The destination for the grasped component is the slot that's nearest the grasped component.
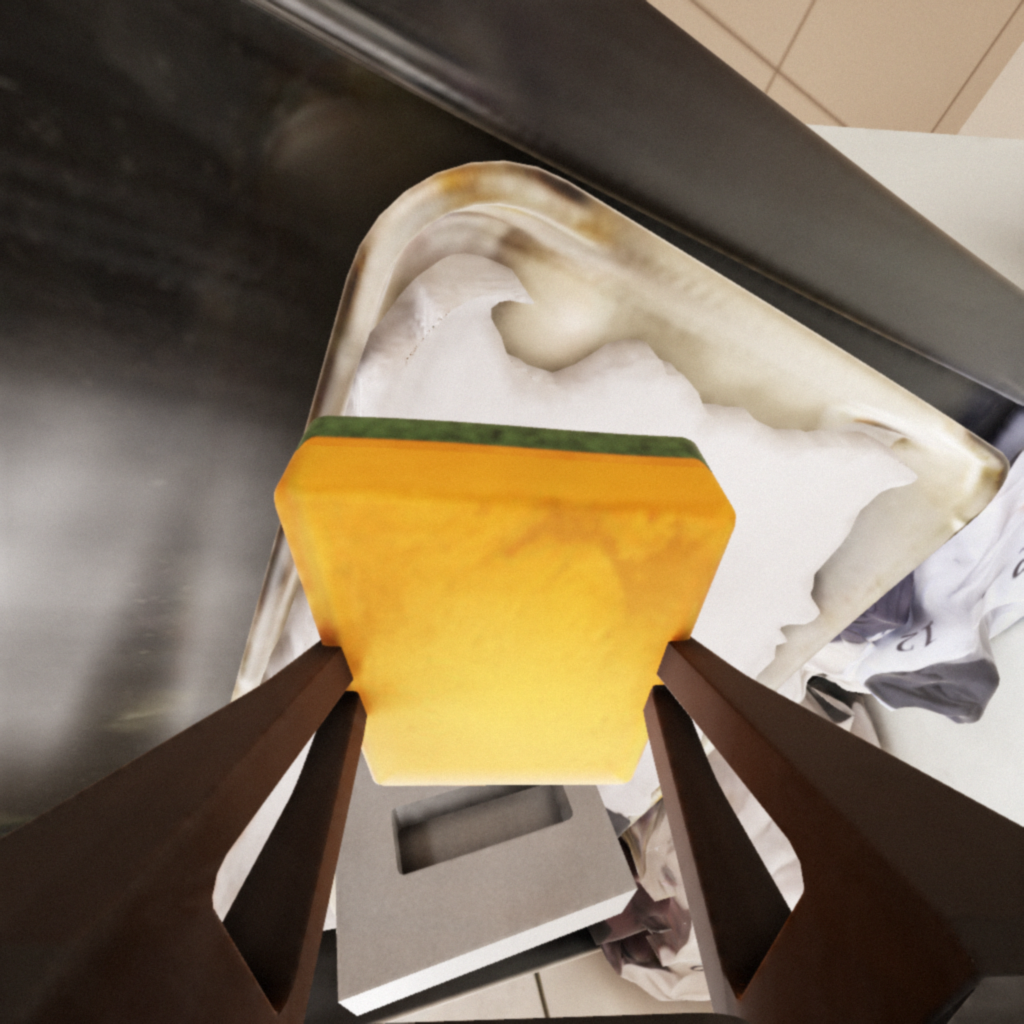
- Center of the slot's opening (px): (482, 813)
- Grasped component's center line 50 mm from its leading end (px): (508, 650)
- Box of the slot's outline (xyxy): [390, 760, 575, 877]
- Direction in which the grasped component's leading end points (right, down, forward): [-0.03, 0.76, 0.65]
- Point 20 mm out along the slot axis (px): (482, 794)
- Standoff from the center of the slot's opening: 90.0 mm
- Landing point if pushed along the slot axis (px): (499, 850)
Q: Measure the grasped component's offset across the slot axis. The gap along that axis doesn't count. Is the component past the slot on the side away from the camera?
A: No
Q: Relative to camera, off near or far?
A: Near
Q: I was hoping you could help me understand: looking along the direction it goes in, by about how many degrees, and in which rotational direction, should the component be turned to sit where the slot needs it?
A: 15° counterclockwise
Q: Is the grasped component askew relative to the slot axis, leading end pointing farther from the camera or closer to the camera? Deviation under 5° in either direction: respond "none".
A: none
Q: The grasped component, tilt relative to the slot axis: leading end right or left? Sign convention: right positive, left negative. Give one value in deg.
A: 0
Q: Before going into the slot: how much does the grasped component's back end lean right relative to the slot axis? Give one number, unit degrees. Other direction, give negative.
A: 0
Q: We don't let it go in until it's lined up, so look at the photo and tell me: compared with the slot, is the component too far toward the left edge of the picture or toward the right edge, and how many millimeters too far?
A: Toward the right edge, 7.2 mm
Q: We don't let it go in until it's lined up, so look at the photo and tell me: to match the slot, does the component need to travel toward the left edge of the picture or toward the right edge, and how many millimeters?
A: Toward the left edge, 7.2 mm
